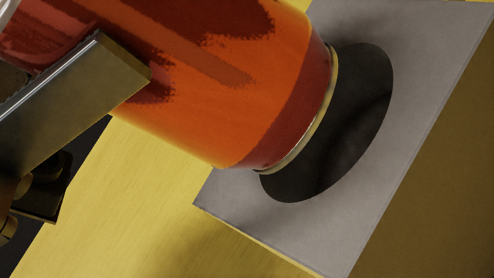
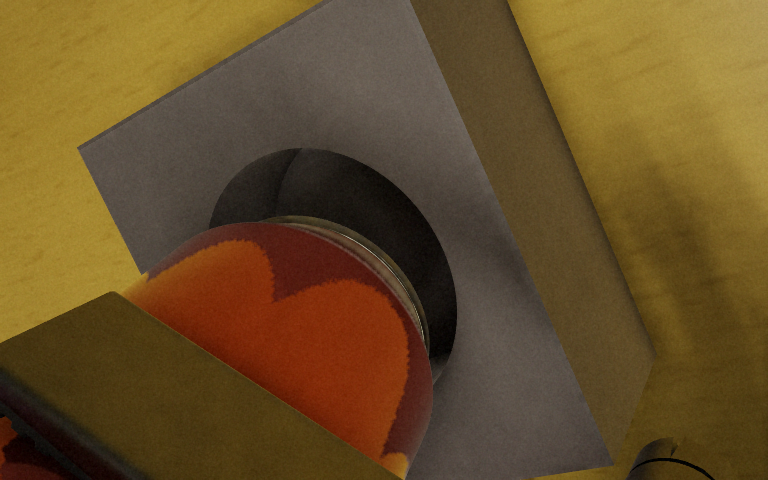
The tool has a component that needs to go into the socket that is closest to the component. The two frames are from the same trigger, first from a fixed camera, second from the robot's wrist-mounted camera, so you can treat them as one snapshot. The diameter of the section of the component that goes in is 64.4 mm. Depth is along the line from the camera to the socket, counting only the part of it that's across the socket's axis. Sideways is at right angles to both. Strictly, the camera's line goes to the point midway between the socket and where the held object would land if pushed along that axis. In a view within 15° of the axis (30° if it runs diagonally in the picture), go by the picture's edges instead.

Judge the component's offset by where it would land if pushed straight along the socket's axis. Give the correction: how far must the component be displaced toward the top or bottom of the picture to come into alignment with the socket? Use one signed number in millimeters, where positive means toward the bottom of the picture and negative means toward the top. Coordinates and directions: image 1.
-2.7 mm
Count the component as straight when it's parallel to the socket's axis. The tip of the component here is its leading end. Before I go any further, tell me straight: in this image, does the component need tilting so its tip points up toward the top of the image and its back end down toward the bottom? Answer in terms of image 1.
No
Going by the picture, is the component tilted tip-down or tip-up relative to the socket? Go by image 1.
tip-up
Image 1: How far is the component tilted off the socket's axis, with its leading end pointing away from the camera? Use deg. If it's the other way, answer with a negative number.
-6
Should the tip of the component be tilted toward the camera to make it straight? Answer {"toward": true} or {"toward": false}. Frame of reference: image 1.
{"toward": false}
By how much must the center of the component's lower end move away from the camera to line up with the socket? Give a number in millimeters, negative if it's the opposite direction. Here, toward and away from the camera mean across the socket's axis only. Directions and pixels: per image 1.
-4.7
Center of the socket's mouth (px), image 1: (322, 120)
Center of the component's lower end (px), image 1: (293, 109)
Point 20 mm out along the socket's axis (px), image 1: (283, 92)
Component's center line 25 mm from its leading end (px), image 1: (236, 77)
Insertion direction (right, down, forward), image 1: [0.73, 0.49, 0.47]
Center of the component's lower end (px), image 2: (315, 324)
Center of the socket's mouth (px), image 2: (322, 289)
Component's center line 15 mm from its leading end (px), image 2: (287, 360)
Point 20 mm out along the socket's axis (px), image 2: (275, 324)
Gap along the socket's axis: 10.0 mm
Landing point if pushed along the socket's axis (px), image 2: (337, 306)
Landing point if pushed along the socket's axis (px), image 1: (312, 122)
